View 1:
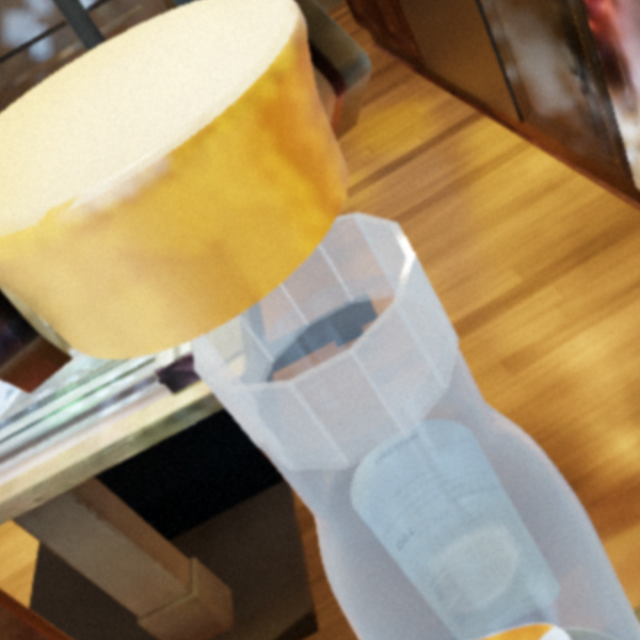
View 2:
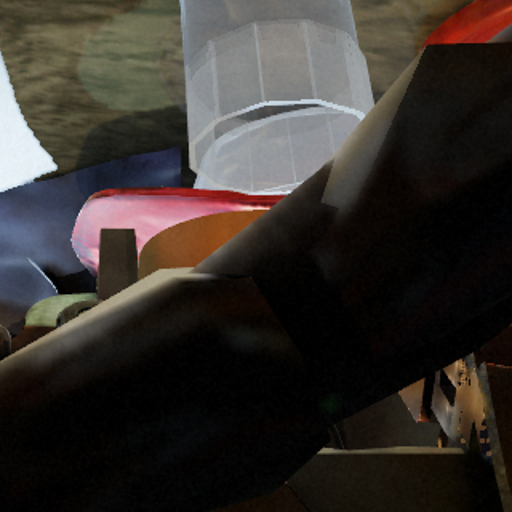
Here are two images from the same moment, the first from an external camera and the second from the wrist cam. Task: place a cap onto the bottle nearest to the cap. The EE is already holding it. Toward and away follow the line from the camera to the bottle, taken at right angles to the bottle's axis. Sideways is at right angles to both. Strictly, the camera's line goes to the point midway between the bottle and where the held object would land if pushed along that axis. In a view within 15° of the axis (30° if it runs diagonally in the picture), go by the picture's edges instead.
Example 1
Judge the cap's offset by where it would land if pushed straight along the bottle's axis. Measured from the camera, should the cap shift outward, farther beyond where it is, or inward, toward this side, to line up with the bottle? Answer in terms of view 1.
Outward

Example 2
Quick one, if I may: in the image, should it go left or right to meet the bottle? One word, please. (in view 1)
right
